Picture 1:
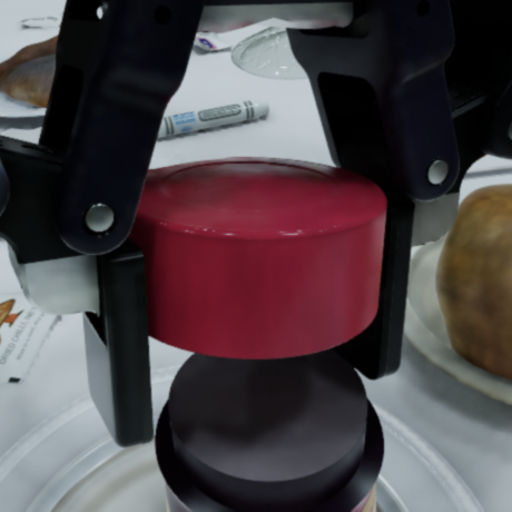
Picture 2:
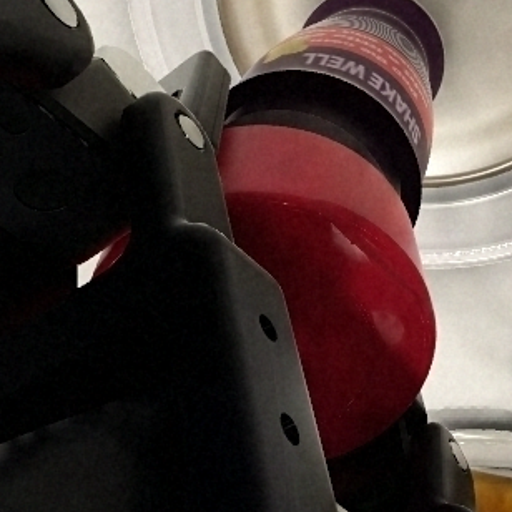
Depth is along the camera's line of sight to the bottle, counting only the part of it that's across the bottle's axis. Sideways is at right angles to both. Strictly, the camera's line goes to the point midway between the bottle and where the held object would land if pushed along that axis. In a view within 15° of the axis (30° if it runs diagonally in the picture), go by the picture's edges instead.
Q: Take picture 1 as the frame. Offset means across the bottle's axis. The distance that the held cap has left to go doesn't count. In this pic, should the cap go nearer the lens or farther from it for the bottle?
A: Nearer

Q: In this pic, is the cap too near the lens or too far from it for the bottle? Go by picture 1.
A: Too far

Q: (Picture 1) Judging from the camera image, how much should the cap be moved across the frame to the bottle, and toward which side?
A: 3 mm toward the right

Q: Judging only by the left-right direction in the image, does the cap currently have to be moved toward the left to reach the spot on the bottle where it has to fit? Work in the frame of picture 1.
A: No

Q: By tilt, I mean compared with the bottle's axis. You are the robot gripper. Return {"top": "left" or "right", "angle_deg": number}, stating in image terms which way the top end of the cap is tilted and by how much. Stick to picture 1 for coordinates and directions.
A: {"top": "right", "angle_deg": 4}

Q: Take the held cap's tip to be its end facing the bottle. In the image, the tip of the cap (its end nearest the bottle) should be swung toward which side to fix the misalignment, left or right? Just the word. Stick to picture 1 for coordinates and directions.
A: right

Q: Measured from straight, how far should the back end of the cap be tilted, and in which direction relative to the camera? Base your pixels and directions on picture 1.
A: 14°, toward the camera
